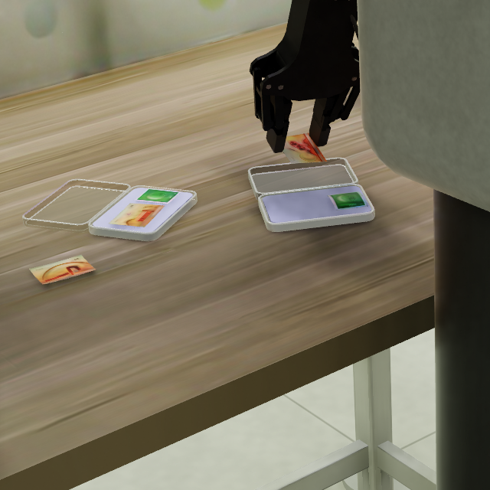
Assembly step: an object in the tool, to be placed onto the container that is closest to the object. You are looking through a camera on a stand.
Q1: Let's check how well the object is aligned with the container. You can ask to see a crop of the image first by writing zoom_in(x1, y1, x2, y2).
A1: zoom_in(170, 70, 420, 320)
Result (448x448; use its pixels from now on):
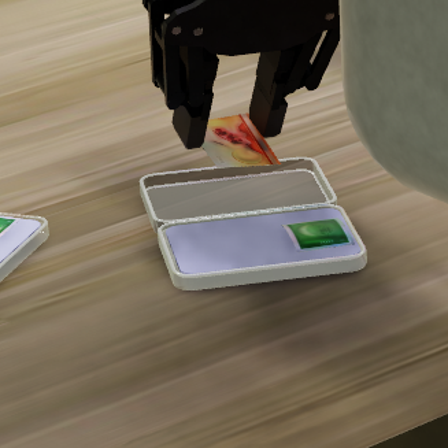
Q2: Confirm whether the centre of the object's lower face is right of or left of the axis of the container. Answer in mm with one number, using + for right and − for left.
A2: -5.1
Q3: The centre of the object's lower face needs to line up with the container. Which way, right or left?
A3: right
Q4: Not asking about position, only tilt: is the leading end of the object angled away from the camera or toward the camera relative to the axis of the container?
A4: away
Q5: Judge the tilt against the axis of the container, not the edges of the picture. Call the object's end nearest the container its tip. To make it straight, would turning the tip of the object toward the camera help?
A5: Yes
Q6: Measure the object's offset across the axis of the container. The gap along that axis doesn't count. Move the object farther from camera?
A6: No
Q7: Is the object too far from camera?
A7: Yes
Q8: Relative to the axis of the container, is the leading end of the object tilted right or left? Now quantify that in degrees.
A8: left, 9 deg
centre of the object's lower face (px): (232,143)
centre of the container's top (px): (248,214)
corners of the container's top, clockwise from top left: (136,175), (313,155), (371,257), (174,280)
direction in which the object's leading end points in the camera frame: [-0.09, 0.81, 0.58]
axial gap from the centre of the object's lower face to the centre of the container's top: 28.3 mm
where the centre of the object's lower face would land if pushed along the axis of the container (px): (235,203)
